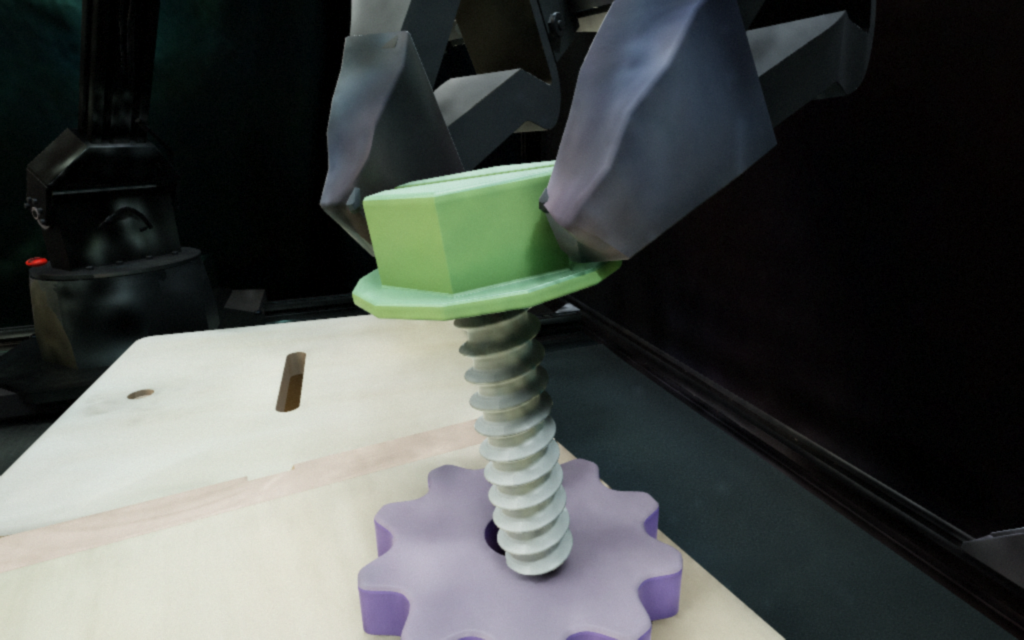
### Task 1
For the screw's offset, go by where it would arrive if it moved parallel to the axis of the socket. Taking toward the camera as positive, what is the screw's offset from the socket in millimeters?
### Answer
6.8 mm
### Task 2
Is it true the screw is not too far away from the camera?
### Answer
Yes
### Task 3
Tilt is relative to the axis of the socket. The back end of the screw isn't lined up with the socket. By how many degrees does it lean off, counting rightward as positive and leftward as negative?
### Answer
-8°
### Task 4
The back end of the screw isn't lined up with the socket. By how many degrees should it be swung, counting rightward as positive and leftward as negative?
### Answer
+8°
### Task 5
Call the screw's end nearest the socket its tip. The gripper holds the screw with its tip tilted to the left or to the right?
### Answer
The tip is tilted to the right.
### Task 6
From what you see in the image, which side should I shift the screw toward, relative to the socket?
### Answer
The left
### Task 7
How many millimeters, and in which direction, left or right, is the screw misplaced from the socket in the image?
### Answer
3.1 mm, right
